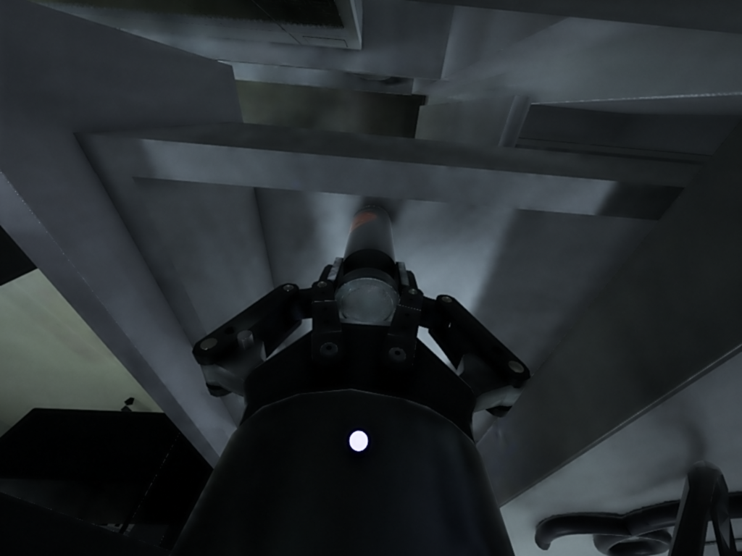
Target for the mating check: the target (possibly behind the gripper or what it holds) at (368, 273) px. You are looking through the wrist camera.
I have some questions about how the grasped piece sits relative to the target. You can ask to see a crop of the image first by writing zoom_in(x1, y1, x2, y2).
zoom_in(290, 240, 410, 360)
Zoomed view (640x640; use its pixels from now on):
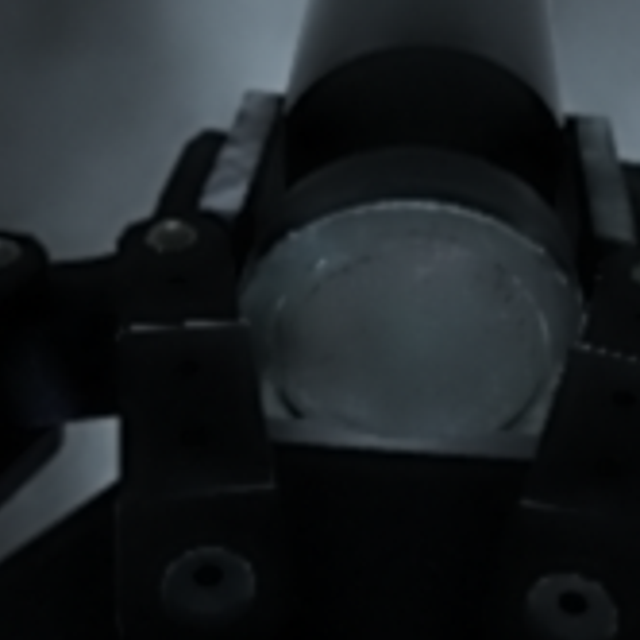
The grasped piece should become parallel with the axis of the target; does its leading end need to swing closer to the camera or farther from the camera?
closer
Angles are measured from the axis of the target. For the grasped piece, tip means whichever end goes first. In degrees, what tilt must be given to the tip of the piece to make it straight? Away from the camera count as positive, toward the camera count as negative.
-4°
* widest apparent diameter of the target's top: 298 px
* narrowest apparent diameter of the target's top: 244 px
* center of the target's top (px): (420, 176)
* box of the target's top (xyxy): [271, 43, 569, 292]
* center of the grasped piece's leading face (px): (411, 291)
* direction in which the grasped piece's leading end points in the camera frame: [0.01, -0.52, 0.85]
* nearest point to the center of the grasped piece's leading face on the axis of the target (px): (416, 278)
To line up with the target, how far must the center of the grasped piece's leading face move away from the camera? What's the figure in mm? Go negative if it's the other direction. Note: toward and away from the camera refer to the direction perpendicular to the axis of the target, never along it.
-2
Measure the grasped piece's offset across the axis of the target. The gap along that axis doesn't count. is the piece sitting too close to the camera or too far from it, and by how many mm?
too far from the camera, 2 mm
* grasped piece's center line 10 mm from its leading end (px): (408, 342)
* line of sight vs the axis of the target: 34°
